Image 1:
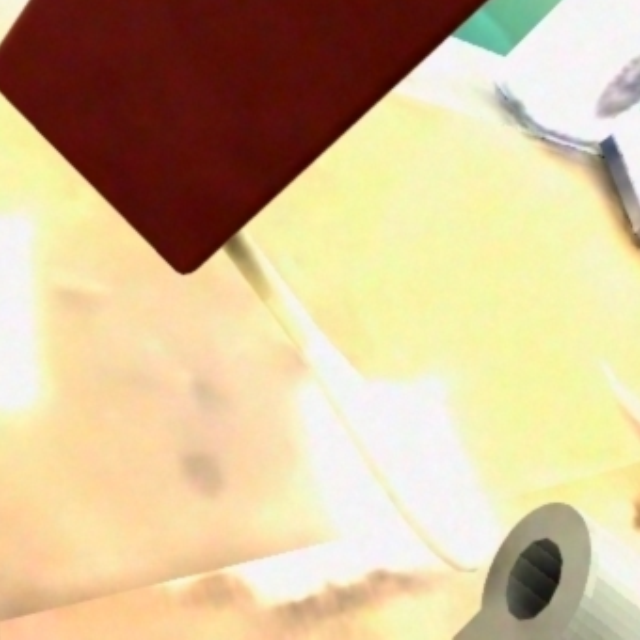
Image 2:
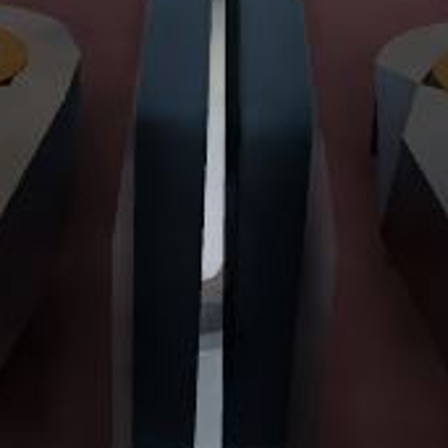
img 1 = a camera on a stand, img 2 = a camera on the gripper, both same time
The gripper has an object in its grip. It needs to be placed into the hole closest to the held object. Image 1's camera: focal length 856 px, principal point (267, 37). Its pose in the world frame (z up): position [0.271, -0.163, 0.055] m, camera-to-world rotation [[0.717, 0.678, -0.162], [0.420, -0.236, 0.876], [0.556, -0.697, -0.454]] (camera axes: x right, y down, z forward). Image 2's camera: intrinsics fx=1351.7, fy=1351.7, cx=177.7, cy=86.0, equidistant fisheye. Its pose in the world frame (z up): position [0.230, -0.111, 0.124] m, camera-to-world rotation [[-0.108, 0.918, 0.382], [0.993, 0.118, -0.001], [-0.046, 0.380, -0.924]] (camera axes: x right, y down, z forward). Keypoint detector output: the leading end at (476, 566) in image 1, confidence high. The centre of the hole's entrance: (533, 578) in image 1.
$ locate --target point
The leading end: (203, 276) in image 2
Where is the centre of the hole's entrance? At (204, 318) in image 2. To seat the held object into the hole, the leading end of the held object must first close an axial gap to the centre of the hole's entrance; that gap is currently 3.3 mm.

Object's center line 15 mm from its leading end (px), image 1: (363, 415)
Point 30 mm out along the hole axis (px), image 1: (229, 343)
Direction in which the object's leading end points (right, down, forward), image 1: [0.59, 0.80, 0.01]
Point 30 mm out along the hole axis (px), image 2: (176, 42)
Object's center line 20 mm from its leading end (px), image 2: (210, 122)
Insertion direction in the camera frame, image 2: [0.10, 0.92, 0.37]
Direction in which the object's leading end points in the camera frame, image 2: [-0.02, 0.81, 0.59]
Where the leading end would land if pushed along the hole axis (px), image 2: (206, 303)
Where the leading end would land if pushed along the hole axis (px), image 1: (508, 591)

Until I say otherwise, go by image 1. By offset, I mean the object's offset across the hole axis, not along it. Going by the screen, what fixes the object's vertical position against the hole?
Bring it higher

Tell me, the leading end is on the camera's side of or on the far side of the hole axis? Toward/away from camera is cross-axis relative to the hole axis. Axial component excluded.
Far side
